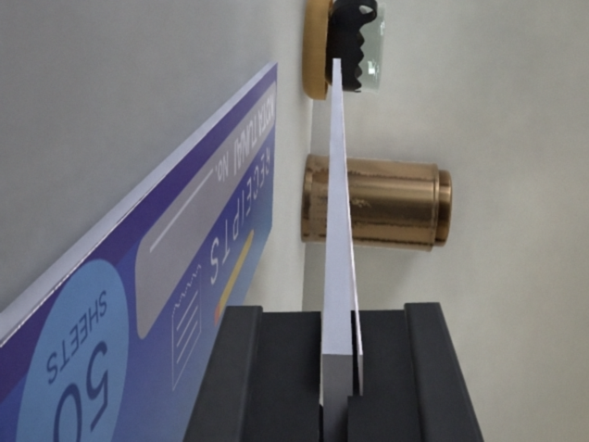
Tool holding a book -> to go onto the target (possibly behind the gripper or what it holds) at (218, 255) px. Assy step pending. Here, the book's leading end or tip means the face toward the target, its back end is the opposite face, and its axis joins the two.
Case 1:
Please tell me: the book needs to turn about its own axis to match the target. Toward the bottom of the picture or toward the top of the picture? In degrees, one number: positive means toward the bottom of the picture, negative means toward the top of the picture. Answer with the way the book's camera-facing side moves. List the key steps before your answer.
Across its leading end, its midline runs from x=331, y=109 to x=334, y=368
Matched to the target, that would run from x=331, y=110 to x=334, y=367
So it's rolled about 1° toward the top of the picture
=> +1
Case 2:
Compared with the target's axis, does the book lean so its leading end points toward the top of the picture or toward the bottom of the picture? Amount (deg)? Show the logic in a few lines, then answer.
Leading end at x=333, y=246
10 mm back along its center line: x=363, y=246
If it were straight, that would be at x=363, y=249
The difference has a component of 2.6 px toward the top of the picture
At about 3.03 px/mm, that's 2.6 / 3.03 = 0.9 mm
Its back end leans asin(0.9 / 10) = 5° that way, so its leading end points toward the bottom of the picture
=> 5 degrees down
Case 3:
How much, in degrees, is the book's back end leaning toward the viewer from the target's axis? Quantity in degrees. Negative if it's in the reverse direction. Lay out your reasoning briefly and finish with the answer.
If it were straight, the book would be seen about 89° from end-on
It's seen about 89° from end-on
Its back end leans 89 - 89 = 0°
=> 0
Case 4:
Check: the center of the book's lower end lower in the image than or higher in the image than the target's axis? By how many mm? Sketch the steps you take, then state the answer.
Leading end at x=333, y=246, target at x=218, y=255
Gap along the axis ≈ 38.9 mm
Pushed straight on, it lands at x=216, y=238
Its miss has a component of 16.7 px toward the top of the picture
Scale that way ≈ 3.01 px/mm
Offset = 16.7 / 3.01 = 5.5 mm
=> 5.5 mm higher
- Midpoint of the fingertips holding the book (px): x=334, y=381
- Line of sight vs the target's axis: 79 degrees
